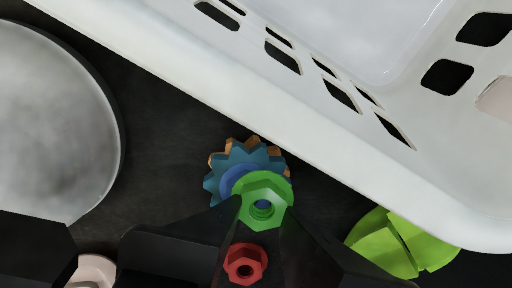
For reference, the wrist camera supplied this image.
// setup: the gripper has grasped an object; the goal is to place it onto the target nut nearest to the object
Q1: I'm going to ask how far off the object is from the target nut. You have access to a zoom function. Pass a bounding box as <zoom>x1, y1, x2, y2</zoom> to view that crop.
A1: <zoom>190, 130, 310, 250</zoom>
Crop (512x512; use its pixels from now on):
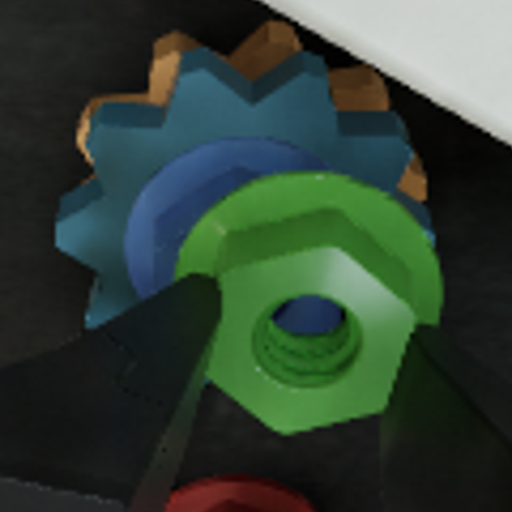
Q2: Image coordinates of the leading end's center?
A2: [307, 289]
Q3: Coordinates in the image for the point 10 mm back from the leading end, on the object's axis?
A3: [306, 332]
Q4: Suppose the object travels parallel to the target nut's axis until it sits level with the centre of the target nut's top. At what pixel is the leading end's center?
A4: [304, 263]
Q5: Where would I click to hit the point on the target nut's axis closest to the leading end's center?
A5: [247, 318]
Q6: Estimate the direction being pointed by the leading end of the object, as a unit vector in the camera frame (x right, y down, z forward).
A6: [0.02, -0.37, 0.93]
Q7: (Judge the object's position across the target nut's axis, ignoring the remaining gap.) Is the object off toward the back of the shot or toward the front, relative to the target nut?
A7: Toward the front
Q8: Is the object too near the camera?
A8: Yes
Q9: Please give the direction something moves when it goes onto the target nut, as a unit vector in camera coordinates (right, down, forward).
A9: [-0.04, -0.37, 0.93]
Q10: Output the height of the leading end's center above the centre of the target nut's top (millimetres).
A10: 6
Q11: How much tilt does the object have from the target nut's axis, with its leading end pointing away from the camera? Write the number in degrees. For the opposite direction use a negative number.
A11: 1
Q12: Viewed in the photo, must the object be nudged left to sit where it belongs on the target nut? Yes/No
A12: Yes
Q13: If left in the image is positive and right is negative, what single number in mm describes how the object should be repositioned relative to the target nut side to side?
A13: +8 mm
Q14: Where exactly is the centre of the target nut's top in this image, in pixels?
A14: [246, 291]
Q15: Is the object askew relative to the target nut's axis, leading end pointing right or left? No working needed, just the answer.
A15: right
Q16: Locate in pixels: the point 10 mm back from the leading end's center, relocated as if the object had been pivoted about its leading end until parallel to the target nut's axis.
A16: [311, 333]
